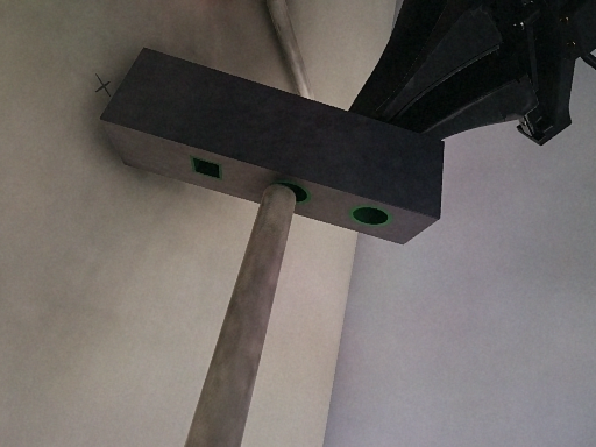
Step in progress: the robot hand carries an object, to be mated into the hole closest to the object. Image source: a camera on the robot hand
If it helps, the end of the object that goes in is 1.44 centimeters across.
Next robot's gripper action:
Swing the object's rear end 14.0° away from the camera, pivoting on its leading end. Shift the object 0.4 cm right. Then slide it straight in.
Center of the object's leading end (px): (280, 193)
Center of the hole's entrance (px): (289, 192)
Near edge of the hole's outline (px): (292, 184)
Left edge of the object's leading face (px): (265, 189)
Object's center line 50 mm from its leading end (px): (252, 296)
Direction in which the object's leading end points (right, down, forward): [0.16, -0.77, 0.62]
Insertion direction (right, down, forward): [0.22, -0.88, 0.42]
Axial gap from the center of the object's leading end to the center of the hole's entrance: 0.1 cm
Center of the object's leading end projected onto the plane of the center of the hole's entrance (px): (281, 190)
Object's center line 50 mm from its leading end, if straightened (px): (248, 305)
